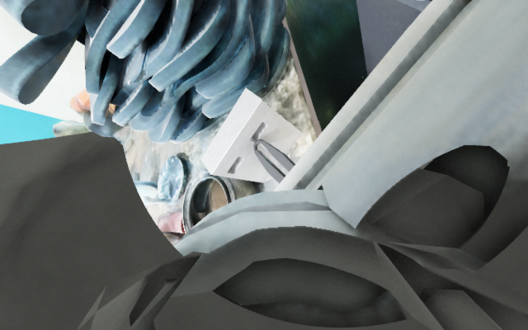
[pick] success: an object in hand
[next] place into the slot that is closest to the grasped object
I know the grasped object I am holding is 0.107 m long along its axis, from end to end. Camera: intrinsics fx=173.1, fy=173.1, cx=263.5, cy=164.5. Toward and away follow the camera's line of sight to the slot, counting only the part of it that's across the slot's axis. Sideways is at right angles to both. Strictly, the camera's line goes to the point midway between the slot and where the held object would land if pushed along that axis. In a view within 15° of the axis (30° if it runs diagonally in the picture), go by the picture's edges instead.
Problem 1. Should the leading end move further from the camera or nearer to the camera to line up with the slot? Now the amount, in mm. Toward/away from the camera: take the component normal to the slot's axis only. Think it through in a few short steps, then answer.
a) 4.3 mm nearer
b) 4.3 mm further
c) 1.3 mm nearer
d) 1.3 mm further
Leading end at (255, 142), slot at (259, 132)
Gap along the axis ≈ 1.1 mm
Pushed straight in, it lands at (254, 141)
Its miss has a component of 2.9 px further from the camera
Scale that way ≈ 0.67 px/mm
Offset = 2.9 / 0.67 = 4.3 mm
Final answer: a
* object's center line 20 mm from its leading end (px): (267, 153)
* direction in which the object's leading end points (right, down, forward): [-0.57, -0.61, 0.56]
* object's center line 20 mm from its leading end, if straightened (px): (267, 154)
